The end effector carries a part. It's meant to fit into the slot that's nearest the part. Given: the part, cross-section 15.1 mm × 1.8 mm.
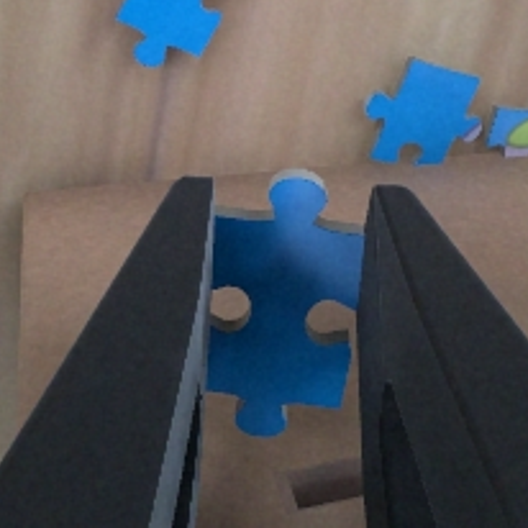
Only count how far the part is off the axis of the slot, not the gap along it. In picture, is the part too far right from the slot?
No

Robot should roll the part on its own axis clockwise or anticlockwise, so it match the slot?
anticlockwise

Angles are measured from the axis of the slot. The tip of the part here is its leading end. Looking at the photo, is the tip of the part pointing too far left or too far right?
It's pointing too far left.

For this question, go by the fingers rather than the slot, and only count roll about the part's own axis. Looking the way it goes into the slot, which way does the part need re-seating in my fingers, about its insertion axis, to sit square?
Counterclockwise

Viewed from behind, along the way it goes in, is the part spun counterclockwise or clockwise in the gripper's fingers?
clockwise
